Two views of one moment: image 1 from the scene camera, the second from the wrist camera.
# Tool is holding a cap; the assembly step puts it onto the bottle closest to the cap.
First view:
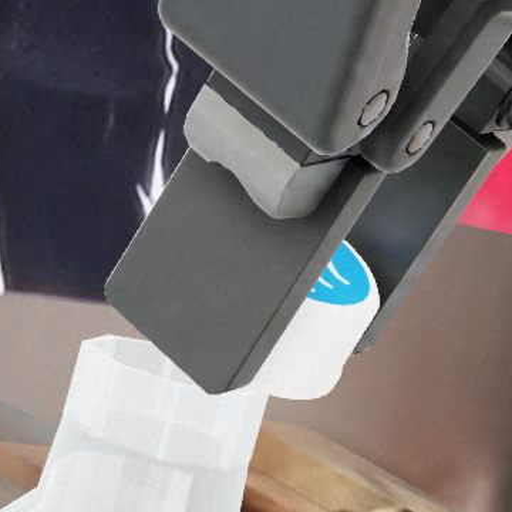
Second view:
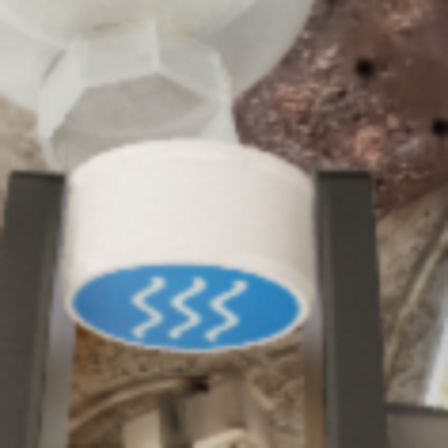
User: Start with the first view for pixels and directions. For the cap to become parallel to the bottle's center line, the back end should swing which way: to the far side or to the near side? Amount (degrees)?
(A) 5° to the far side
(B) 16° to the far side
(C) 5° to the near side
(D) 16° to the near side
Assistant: B
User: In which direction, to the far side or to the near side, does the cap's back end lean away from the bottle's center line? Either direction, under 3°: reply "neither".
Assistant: Near side
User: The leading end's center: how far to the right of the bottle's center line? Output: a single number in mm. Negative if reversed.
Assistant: 6.3
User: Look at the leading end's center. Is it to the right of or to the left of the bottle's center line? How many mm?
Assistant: Right, 6.3 mm
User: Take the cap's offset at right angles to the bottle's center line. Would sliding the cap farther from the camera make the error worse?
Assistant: Yes
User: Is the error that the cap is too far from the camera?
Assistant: Yes
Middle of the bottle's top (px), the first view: (176, 365)
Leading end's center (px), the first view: (235, 324)
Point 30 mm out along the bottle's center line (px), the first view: (234, 152)
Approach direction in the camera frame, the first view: [-0.26, 0.95, 0.14]
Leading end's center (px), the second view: (190, 206)
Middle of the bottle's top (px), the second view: (140, 148)
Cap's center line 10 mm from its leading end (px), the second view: (188, 280)
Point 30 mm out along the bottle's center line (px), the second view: (158, 326)
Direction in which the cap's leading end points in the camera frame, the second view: [0.02, -0.78, 0.62]
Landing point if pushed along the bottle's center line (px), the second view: (185, 171)
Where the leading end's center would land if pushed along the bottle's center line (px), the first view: (222, 373)
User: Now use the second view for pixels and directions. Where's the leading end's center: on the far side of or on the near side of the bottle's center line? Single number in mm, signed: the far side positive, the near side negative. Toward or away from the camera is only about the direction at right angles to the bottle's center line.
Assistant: 4.7
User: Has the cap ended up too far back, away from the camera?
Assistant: Yes
